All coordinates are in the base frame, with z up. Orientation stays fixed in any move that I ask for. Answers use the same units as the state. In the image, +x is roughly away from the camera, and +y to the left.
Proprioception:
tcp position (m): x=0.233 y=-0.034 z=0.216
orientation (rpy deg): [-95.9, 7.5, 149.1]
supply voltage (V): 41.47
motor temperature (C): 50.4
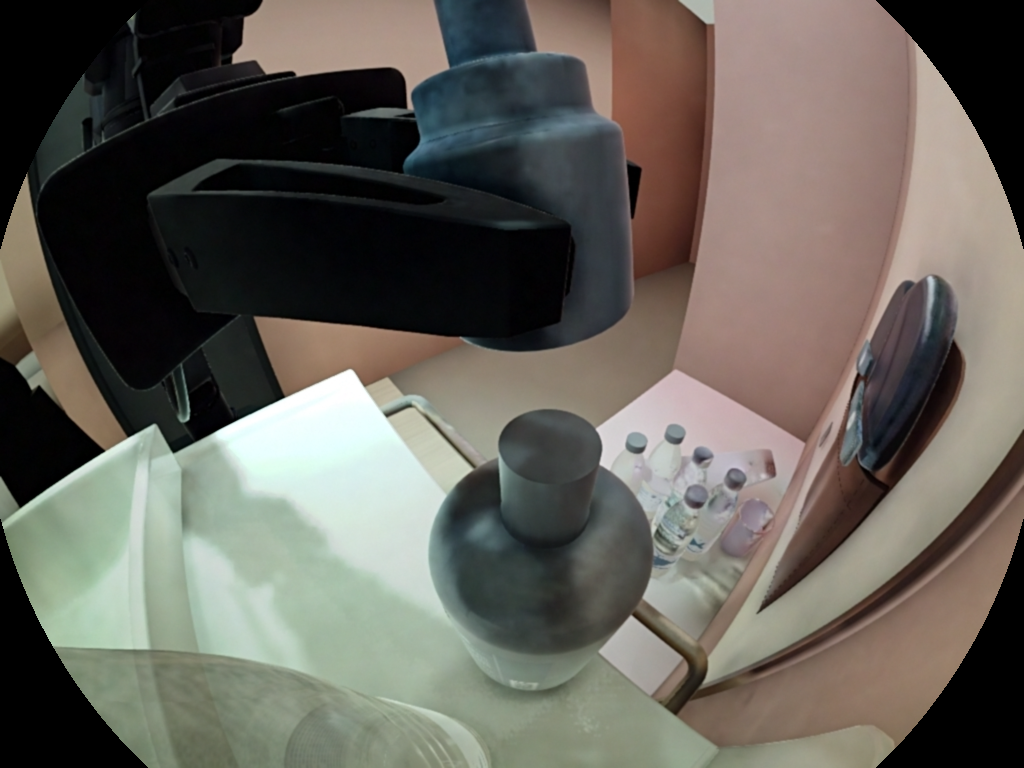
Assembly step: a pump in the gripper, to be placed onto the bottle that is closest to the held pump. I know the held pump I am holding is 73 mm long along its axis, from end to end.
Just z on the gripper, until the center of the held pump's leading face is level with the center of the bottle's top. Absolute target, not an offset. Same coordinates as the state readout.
x=0.233 y=-0.034 z=0.181
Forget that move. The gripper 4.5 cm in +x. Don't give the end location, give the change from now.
x=0.045 y=0.000 z=0.000
